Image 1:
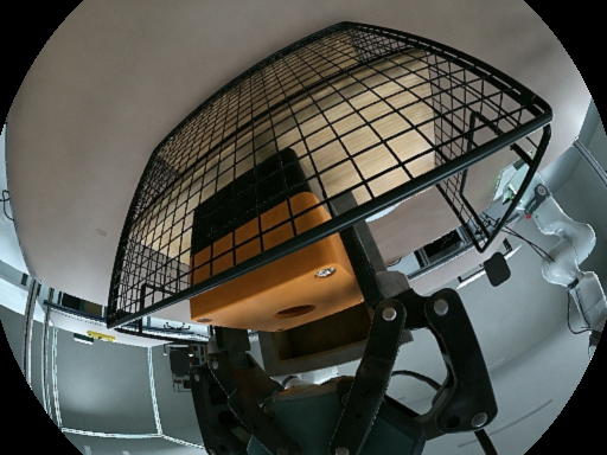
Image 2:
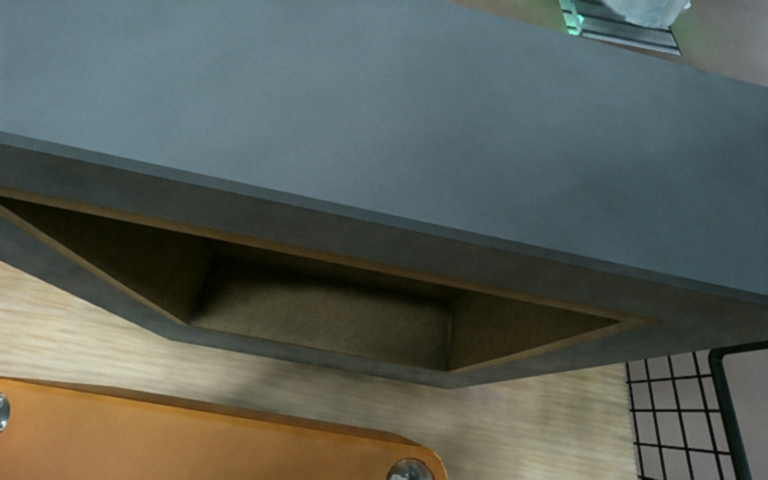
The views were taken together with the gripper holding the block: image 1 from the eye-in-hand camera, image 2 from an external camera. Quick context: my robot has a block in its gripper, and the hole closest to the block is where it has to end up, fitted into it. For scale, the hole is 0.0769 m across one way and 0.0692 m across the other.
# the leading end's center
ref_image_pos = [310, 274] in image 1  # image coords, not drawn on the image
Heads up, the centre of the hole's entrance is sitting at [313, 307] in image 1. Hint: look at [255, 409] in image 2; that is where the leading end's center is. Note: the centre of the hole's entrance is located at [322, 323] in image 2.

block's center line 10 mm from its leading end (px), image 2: [241, 460]

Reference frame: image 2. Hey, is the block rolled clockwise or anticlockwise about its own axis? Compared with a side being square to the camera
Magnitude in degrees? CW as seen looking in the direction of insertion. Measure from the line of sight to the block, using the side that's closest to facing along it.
10° anticlockwise

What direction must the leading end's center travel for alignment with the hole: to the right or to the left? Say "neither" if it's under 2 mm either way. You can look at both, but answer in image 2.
right

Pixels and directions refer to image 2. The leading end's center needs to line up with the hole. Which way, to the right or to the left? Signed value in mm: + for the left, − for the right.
-9.3
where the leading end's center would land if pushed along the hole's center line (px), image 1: [320, 279]
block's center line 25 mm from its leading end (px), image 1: [293, 264]
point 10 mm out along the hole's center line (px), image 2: [311, 375]
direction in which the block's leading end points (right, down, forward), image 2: [0.15, -0.89, 0.44]

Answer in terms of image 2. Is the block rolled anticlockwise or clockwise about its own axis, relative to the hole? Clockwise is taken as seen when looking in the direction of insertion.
anticlockwise

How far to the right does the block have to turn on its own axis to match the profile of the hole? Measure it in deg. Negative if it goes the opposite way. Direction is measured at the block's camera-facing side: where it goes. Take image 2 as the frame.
2
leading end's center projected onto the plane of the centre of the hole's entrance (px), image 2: [277, 331]
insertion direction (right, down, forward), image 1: [0.44, 0.42, 0.79]
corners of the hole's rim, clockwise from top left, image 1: [265, 282], [346, 248], [376, 335], [280, 360]

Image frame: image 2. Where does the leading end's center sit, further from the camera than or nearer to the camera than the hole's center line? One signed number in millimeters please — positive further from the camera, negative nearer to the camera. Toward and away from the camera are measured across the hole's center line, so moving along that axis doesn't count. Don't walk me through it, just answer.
20.1

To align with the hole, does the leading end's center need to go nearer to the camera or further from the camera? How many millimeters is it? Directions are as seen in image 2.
20.1 mm nearer
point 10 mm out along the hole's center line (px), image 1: [307, 306]
